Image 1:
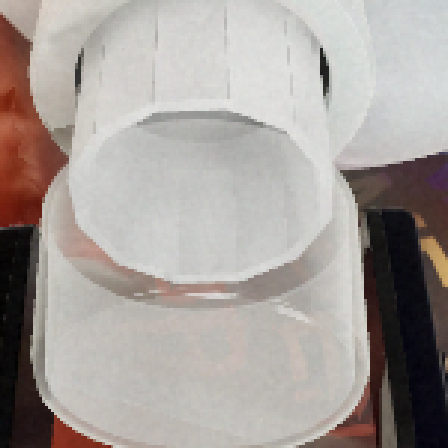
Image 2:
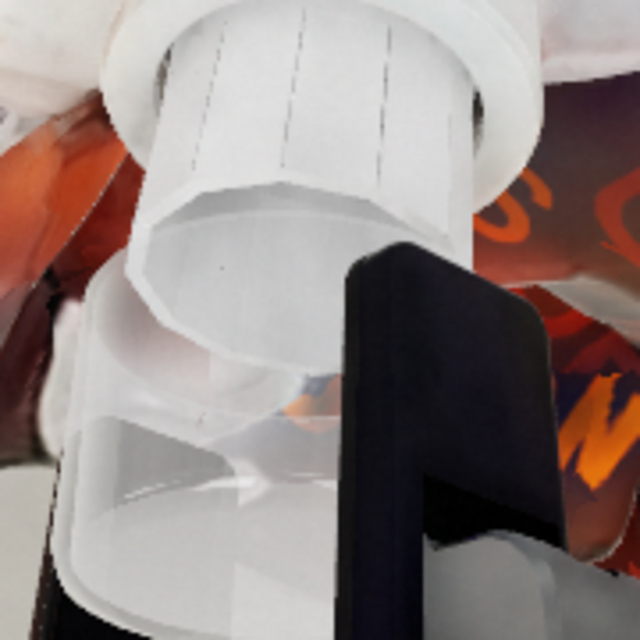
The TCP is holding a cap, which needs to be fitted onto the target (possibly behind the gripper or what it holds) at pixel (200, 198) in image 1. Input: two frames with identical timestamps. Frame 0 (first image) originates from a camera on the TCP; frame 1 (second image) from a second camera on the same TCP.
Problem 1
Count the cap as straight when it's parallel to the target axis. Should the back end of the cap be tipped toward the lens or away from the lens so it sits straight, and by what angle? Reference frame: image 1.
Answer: Toward the lens, 6°

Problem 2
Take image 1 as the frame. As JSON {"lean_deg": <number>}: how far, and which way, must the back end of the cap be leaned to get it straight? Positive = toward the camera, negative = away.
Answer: {"lean_deg": 6}
